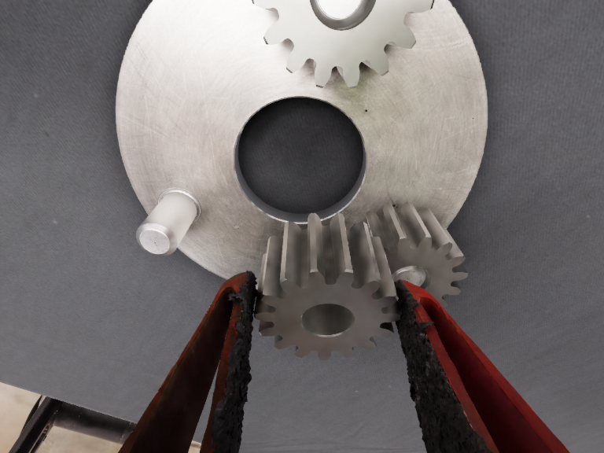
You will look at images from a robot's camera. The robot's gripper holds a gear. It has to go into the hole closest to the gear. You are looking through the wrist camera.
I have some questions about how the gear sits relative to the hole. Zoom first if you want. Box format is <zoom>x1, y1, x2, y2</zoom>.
<zoom>130, 0, 490, 360</zoom>
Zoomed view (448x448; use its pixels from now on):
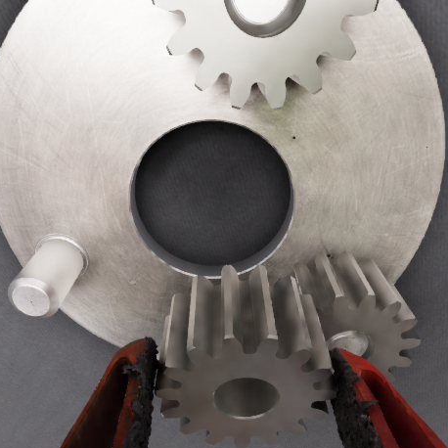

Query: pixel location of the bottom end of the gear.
(240, 324)

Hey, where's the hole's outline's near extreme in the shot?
(209, 120)

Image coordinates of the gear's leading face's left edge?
(166, 325)

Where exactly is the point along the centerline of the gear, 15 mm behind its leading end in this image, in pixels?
(243, 365)

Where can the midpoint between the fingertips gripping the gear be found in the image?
(242, 364)

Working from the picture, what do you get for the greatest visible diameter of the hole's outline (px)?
165

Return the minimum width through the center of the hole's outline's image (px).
154

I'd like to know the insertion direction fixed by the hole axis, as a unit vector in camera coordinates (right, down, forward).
[0.02, -0.54, 0.84]

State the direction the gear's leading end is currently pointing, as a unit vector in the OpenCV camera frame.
[0.01, -0.61, 0.79]

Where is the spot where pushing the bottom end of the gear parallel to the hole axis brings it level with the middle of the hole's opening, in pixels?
(237, 274)

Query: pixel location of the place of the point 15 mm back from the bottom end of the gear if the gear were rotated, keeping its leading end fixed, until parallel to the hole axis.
(243, 362)

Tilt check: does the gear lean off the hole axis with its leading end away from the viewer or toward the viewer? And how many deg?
5 deg toward

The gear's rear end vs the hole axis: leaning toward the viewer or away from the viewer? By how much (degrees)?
5 deg away

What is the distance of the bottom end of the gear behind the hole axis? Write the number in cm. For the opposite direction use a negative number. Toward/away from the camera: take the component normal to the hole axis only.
2.4

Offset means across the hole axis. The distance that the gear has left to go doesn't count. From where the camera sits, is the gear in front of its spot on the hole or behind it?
behind

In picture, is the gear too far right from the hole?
Yes

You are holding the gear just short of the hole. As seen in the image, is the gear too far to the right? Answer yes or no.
Yes

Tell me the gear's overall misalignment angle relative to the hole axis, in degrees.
5
